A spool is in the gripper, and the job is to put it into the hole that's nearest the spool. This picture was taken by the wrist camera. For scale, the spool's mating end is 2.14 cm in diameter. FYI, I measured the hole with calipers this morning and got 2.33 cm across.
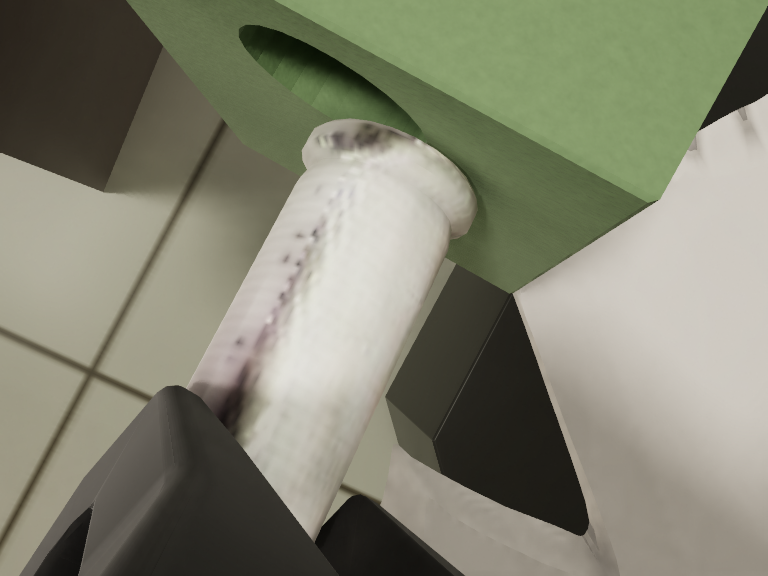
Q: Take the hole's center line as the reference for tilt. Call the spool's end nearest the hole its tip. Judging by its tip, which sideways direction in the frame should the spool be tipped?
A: Right

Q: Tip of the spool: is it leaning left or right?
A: Left.

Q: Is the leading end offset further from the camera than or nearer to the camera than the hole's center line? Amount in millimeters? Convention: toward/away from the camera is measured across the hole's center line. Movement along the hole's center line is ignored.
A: 6.3 mm further

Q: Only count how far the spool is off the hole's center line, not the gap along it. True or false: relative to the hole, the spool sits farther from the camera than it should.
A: True

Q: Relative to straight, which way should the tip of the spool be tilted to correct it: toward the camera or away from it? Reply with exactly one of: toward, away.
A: toward

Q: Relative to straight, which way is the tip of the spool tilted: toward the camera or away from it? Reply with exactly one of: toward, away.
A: away

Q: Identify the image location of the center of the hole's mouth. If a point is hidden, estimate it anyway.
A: [333, 92]

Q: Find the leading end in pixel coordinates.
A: [395, 171]

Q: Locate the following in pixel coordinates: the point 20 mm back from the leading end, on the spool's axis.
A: [323, 321]

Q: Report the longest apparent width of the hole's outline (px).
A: 222

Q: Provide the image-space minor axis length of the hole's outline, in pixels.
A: 53

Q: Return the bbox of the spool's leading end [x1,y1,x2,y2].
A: [312, 113, 481, 220]

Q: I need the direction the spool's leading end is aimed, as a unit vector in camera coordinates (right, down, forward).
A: [0.40, -0.87, 0.28]

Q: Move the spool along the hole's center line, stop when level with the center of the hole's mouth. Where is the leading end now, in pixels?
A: [406, 152]

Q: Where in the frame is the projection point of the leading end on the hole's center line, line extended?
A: [321, 112]
